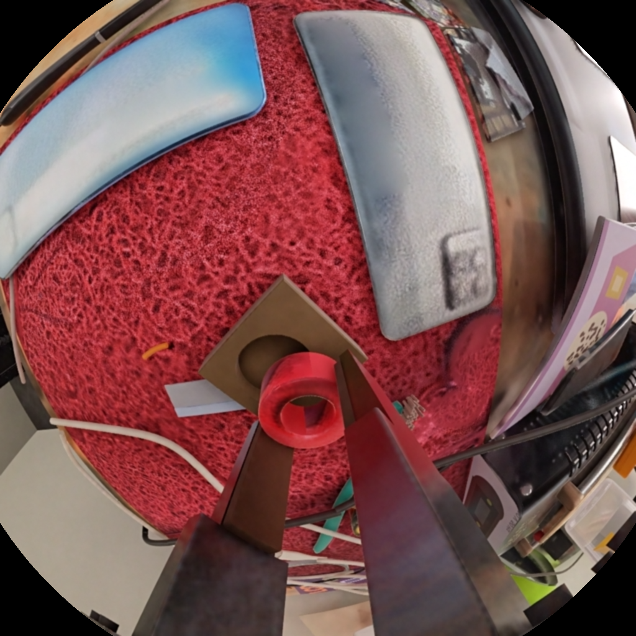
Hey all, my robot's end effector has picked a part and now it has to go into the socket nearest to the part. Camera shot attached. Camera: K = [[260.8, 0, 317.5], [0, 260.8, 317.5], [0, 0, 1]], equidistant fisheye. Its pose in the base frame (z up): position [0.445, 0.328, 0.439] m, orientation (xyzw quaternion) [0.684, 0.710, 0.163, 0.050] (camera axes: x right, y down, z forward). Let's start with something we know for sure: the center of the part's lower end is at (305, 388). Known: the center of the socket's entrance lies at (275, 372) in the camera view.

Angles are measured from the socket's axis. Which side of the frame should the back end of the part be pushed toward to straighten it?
Right
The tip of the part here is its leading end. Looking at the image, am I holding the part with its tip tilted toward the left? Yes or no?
No
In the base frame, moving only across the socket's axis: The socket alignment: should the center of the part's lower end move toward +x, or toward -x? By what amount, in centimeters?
0.03 cm -x
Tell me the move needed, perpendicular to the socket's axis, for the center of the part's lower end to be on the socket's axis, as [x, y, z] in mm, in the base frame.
[-0.3, -10.5, 0.0]
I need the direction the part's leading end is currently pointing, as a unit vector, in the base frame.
[-0.07, 0.04, -1.00]
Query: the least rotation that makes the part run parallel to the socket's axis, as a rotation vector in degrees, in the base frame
[-2, -4, 0]
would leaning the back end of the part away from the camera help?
no
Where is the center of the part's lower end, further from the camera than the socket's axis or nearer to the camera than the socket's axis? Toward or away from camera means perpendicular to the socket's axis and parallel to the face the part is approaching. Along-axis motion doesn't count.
Further
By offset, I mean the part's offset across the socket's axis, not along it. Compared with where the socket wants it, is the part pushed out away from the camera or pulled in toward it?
Pushed out
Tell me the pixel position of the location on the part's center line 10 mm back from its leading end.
(307, 407)
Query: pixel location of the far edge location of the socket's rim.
(279, 404)
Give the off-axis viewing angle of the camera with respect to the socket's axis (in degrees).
29
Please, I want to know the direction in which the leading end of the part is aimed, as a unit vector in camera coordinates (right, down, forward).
[-0.11, -0.37, 0.92]
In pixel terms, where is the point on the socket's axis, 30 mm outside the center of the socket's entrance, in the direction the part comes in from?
(276, 421)
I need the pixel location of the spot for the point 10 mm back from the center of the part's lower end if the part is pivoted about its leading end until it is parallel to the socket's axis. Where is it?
(308, 405)
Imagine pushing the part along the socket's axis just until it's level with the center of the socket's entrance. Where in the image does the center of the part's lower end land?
(301, 372)
